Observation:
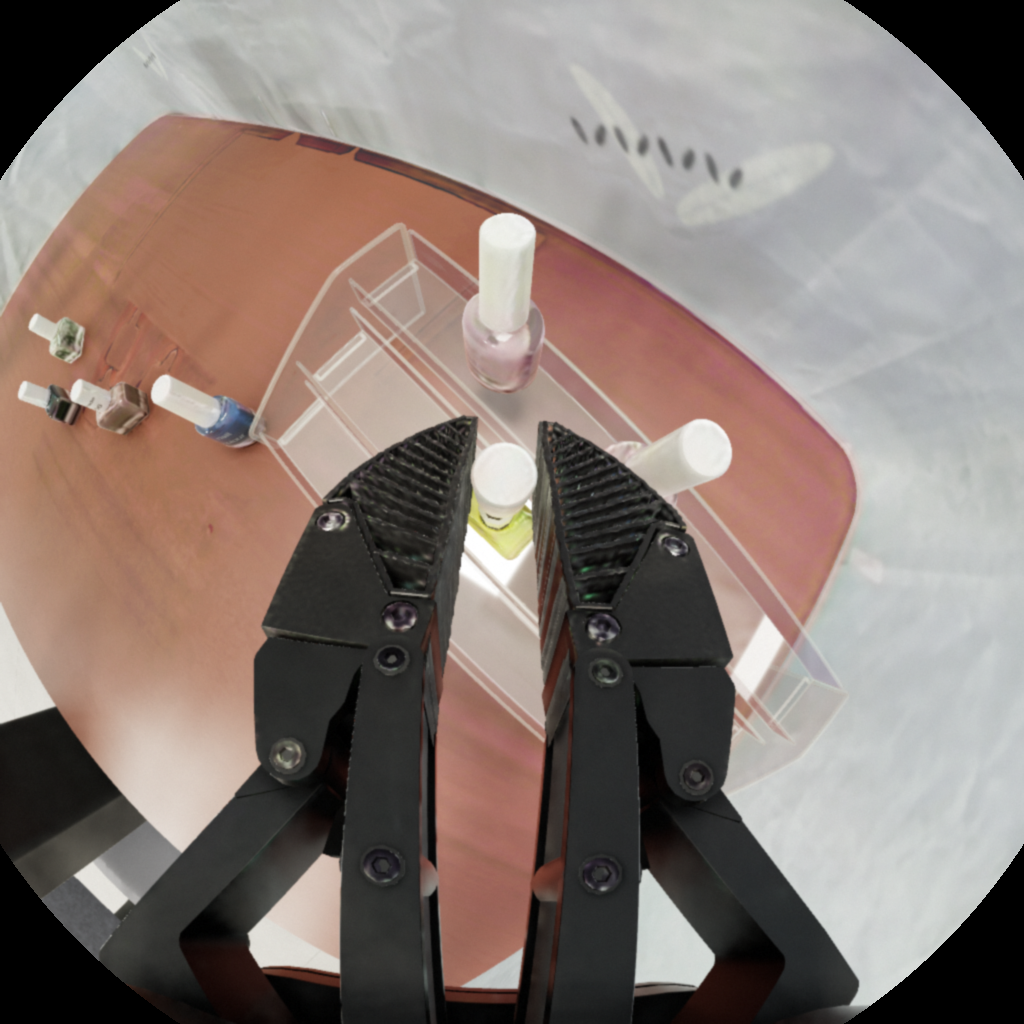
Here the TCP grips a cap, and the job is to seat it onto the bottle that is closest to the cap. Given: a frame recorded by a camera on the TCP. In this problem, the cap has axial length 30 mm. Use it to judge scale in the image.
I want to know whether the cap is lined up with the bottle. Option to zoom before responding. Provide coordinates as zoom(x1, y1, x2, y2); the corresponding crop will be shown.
zoom(430, 420, 550, 540)
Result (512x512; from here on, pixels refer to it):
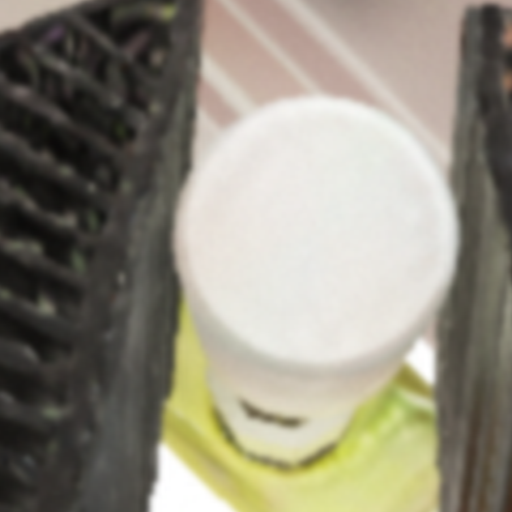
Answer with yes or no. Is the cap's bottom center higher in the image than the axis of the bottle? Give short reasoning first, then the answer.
Bottom at (305, 305), bottle at (285, 366)
Gap along the axis ≈ 6.3 mm
Pushed straight on, it lands at (304, 316)
Its miss has a component of 50.7 px up in the image
Scale that way ≈ 13.34 px/mm
Offset = 50.7 / 13.34 = 3.8 mm
=> Yes
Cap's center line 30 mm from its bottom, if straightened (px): (313, 234)
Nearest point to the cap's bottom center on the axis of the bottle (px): (286, 358)
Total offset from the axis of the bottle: 4.1 mm
